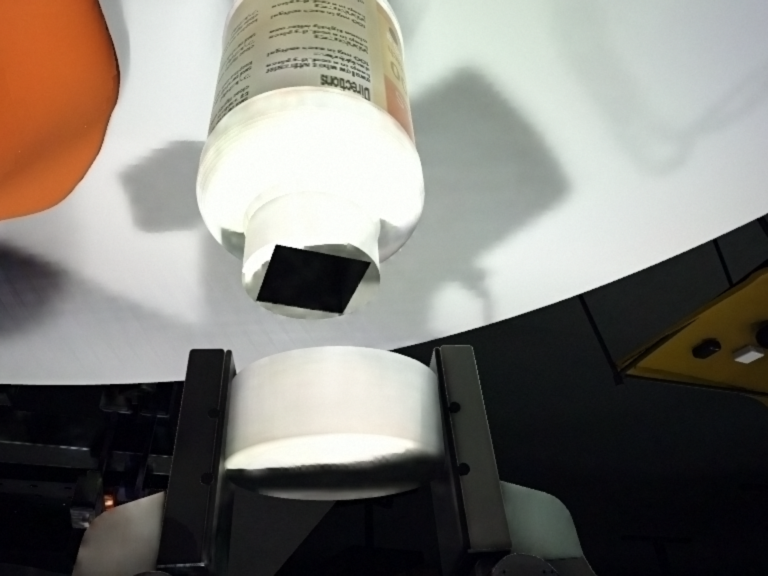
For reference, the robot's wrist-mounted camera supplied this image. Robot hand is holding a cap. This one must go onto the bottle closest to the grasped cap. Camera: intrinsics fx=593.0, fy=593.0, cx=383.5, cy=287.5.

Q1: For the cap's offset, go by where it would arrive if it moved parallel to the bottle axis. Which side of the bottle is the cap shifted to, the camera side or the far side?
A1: The camera side, 4 mm.

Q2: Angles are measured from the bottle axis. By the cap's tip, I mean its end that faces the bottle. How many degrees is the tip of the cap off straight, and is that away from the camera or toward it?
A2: 4°, toward the camera

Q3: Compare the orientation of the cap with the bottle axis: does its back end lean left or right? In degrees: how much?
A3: 1° left
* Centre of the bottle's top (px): (311, 281)
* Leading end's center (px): (336, 392)
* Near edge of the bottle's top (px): (310, 235)
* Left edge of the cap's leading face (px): (231, 393)
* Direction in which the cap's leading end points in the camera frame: [-0.04, -0.84, 0.53]
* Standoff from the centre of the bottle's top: 30 mm
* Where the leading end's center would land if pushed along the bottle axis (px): (334, 270)
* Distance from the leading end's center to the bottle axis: 6 mm
